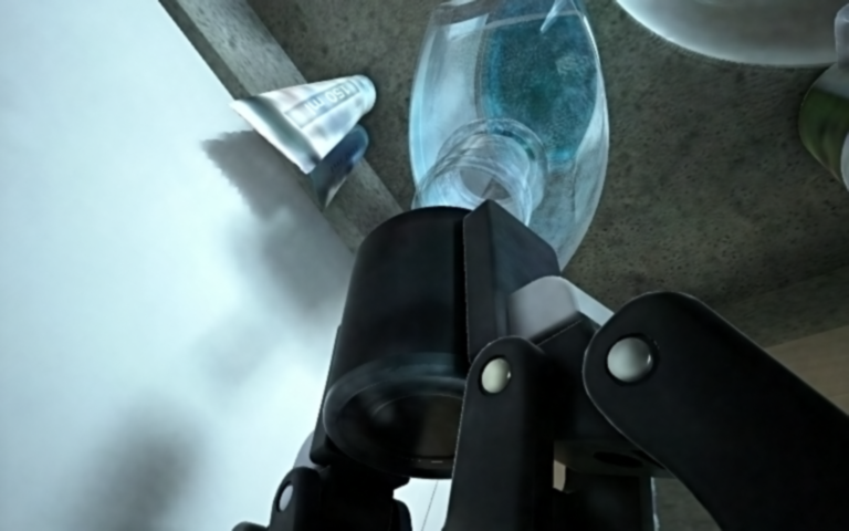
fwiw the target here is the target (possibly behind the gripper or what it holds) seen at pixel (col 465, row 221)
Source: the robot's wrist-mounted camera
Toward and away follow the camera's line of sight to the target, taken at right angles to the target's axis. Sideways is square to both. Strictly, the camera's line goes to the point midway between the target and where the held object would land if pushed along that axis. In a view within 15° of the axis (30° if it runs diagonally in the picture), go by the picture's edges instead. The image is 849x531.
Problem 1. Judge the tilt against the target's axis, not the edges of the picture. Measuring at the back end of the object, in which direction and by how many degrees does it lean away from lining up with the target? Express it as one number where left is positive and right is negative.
-16.8°
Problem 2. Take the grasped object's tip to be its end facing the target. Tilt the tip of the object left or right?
Right
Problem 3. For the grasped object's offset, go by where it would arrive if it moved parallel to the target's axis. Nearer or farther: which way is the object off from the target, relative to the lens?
Farther
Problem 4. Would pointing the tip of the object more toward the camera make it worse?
Yes
